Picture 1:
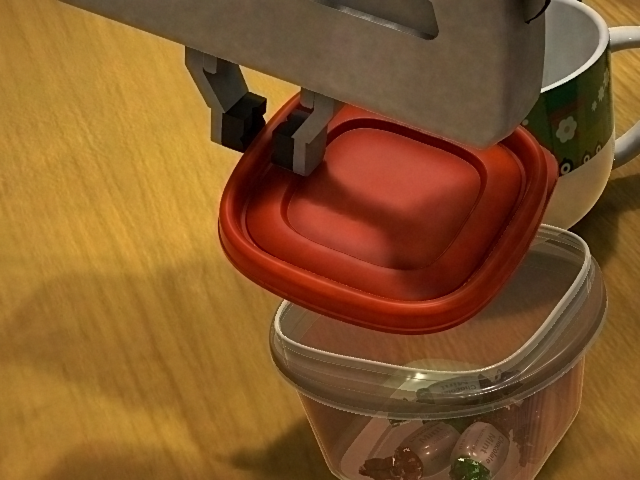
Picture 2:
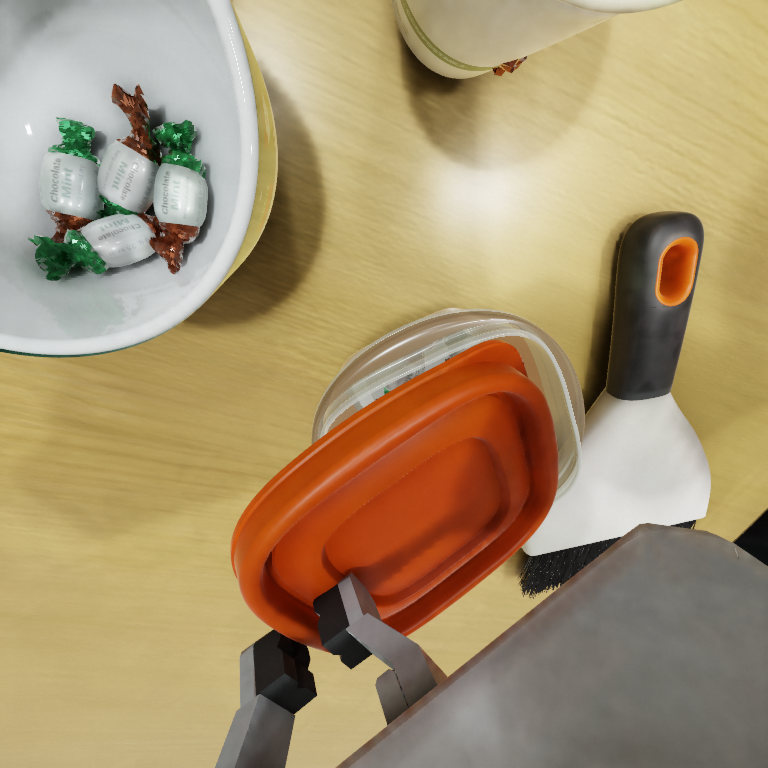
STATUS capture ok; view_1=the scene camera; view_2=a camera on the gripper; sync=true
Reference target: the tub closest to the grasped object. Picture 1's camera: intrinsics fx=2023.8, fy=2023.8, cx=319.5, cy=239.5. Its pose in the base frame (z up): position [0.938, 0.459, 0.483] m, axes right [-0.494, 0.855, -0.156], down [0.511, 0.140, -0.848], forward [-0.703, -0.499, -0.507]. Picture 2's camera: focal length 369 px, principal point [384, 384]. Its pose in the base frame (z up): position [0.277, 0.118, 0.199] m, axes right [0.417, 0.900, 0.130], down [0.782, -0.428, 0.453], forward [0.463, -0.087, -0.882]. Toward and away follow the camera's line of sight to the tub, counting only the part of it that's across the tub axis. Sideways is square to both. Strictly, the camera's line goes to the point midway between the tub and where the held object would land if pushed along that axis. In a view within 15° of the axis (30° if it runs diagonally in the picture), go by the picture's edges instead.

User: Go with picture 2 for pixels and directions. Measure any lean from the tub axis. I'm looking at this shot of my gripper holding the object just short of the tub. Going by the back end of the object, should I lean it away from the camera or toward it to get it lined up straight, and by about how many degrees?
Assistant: Toward the camera, 11°

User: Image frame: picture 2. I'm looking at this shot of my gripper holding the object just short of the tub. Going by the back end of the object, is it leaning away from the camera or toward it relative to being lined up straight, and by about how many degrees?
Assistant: Away from the camera, 11°

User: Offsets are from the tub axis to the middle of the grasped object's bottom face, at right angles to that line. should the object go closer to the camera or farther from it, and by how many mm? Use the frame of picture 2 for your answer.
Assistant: farther from the camera, 10.7 mm

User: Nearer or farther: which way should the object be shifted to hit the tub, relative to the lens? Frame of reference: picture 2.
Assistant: Farther

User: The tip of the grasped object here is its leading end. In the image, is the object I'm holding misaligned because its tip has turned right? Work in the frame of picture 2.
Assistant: No

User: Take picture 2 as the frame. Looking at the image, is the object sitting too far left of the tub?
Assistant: Yes
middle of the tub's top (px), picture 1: [432, 285]
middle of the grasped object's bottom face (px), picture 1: [391, 204]
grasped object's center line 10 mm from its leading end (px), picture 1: [391, 186]
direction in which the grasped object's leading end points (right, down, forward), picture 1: [0.03, 0.66, 0.75]
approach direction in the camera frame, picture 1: [0.16, 0.85, 0.51]
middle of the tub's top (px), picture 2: [461, 463]
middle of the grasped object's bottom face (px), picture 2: [419, 507]
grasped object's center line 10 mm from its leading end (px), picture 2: [434, 528]
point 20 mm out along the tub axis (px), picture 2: [477, 496]
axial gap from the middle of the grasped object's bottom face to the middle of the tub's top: 24.8 mm
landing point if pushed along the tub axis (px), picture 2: [407, 463]
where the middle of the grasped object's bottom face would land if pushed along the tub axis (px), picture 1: [400, 260]
